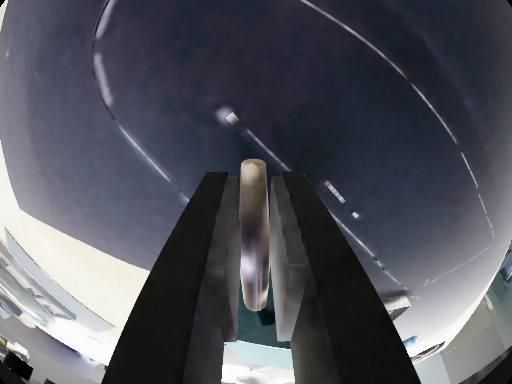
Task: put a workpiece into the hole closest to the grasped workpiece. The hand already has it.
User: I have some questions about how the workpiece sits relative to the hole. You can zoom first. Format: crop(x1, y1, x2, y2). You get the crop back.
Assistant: crop(200, 240, 320, 360)
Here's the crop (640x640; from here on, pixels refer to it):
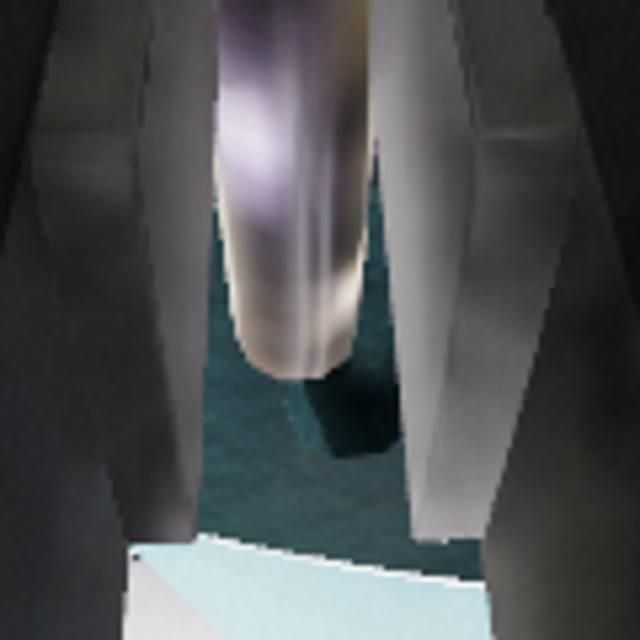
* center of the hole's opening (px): (355, 395)
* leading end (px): (296, 329)
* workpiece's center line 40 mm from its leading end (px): (290, 19)
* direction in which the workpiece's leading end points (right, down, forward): [0.01, 0.85, 0.53]
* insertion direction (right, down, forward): [0.17, 0.82, 0.54]
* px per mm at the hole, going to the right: 10.6
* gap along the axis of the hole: 11 mm
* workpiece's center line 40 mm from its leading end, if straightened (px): (188, 35)
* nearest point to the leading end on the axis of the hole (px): (338, 344)
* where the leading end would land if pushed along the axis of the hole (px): (316, 381)
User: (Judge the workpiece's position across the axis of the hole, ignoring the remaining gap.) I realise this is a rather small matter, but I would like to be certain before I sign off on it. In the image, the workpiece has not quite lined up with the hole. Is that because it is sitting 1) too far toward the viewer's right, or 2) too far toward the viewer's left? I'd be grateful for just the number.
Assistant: 2
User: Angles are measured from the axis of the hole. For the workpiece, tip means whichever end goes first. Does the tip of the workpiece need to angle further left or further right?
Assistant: Further right
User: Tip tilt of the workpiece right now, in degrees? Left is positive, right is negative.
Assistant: +9°
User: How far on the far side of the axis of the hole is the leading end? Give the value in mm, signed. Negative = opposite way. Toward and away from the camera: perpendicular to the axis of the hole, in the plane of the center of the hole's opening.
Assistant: 3
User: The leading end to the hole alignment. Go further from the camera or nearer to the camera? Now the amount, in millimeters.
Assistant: nearer, 3 mm
